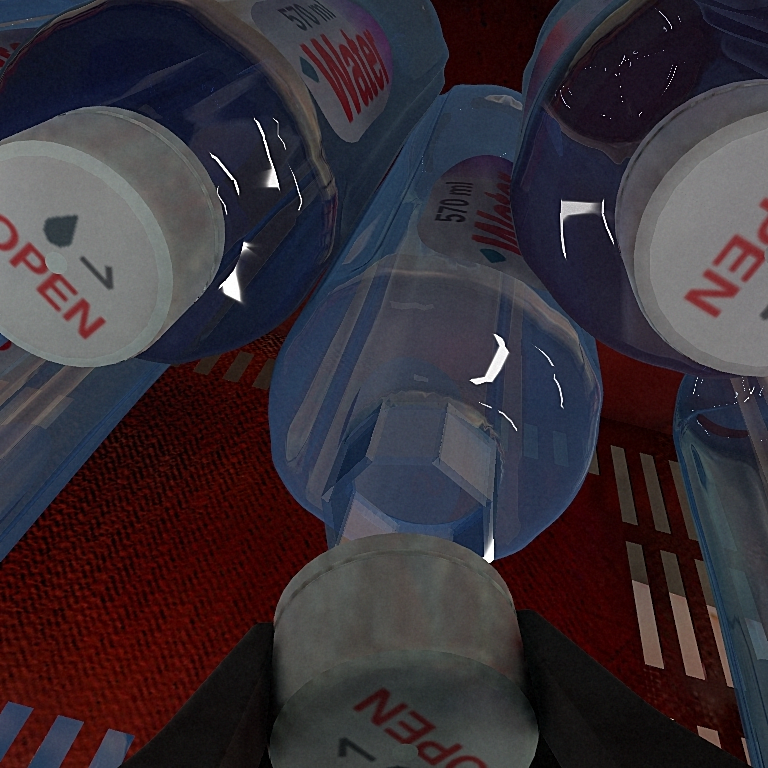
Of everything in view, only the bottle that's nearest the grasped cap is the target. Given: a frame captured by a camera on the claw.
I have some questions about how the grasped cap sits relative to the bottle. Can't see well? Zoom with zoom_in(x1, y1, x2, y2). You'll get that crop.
zoom_in(110, 338, 540, 768)
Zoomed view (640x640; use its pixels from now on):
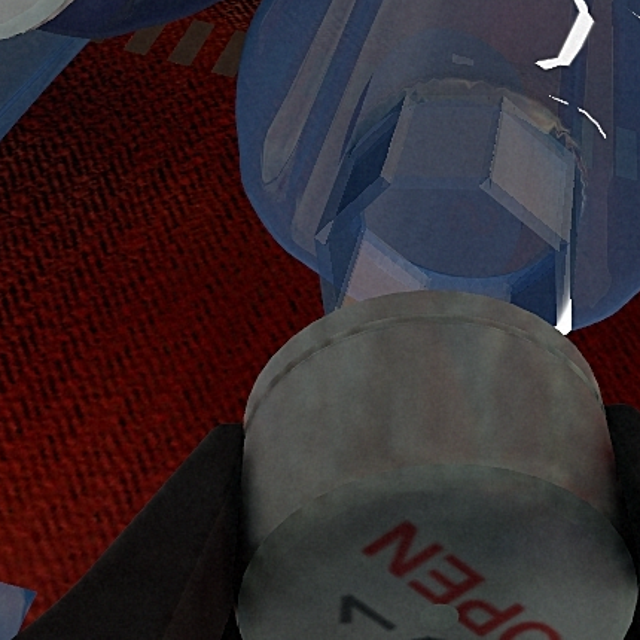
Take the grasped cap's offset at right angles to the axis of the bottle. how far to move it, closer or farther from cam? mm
closer, 5 mm
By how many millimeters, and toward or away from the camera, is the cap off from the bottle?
5 mm away from the camera.
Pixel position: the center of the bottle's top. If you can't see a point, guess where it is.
(442, 283)
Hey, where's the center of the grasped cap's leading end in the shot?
(423, 428)
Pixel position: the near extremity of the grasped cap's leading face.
(452, 286)
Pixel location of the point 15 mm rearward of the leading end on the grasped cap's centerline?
(435, 567)
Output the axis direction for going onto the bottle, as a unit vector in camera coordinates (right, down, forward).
[0.15, -0.47, 0.87]
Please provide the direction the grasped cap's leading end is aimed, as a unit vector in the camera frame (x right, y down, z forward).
[-0.05, -0.48, 0.88]
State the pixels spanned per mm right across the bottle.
10.2
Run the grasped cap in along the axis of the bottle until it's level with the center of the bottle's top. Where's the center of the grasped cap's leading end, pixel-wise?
(444, 321)
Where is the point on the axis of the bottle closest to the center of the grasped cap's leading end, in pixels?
(421, 387)
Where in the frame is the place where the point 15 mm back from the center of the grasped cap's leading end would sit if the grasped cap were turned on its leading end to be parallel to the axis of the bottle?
(396, 564)
